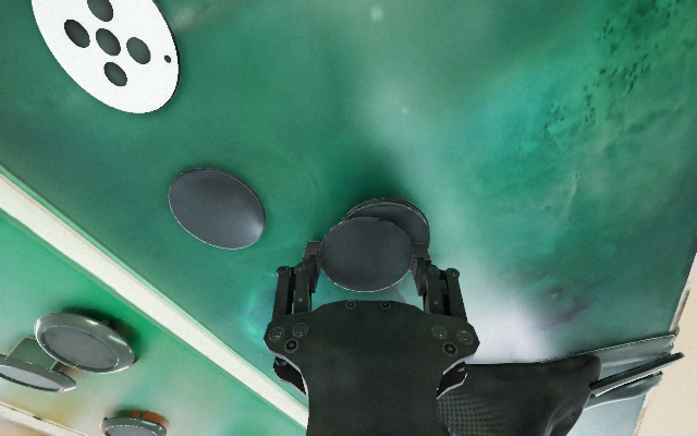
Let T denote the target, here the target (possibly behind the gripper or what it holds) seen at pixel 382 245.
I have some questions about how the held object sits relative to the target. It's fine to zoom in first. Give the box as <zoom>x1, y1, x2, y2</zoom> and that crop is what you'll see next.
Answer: <zoom>310, 140, 510, 340</zoom>
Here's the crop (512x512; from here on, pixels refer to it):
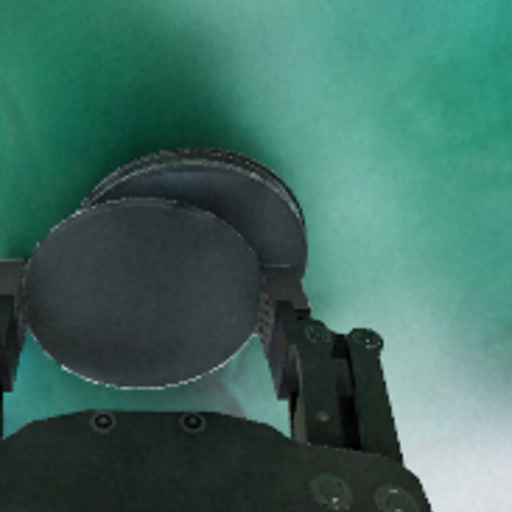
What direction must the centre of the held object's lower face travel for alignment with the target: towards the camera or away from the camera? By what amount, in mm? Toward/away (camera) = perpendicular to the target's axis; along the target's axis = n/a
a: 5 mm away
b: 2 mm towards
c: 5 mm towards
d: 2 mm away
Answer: c
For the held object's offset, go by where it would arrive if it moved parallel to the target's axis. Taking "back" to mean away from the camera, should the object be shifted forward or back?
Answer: forward
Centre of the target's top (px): (185, 271)
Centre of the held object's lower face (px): (141, 298)
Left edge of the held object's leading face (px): (23, 305)
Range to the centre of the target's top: 17.4 cm
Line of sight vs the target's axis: 40°
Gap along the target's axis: 4 mm
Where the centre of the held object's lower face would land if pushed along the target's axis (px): (141, 288)
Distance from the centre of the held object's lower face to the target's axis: 13 mm
